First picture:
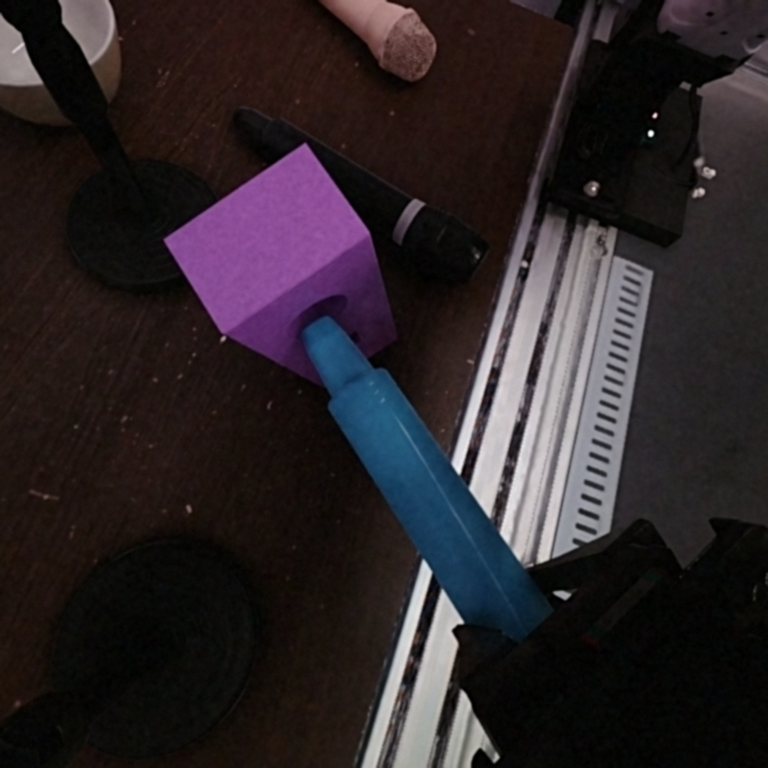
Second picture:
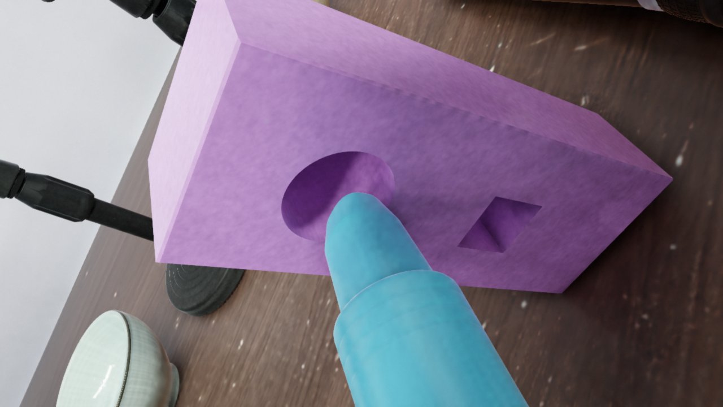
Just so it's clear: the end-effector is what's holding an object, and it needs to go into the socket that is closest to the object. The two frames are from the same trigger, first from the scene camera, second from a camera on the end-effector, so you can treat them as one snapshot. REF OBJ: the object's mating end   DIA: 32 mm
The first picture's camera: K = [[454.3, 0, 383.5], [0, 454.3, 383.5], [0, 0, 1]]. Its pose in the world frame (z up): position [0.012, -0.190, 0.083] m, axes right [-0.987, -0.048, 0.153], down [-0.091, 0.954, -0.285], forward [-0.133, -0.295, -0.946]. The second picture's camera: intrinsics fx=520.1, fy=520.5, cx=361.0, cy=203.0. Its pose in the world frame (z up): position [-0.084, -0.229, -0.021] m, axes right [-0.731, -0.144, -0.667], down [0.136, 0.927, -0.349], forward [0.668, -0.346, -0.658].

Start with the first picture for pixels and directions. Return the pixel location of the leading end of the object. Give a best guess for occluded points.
(315, 326)
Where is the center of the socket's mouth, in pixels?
(317, 317)
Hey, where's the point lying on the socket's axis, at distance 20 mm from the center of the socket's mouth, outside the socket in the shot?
(341, 352)
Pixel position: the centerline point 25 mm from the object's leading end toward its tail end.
(344, 369)
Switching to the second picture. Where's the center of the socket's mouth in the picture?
(339, 199)
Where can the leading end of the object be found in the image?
(351, 213)
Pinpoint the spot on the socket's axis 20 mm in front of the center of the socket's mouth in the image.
(363, 251)
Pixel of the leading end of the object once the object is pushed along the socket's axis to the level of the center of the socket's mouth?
(350, 210)
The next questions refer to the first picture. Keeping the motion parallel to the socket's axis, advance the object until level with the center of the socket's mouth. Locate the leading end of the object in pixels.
(314, 324)
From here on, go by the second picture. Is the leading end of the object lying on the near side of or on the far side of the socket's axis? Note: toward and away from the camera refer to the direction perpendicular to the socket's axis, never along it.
Far side
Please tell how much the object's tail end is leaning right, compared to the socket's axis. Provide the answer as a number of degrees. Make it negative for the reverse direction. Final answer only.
-1
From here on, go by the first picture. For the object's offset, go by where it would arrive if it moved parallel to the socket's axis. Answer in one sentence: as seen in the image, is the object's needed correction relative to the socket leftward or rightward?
Its needed correction is rightward.
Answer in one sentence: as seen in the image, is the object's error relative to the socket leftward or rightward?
Its error is leftward.
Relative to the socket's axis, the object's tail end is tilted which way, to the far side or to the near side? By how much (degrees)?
1° to the near side
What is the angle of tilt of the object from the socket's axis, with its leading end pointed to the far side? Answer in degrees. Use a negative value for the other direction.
1
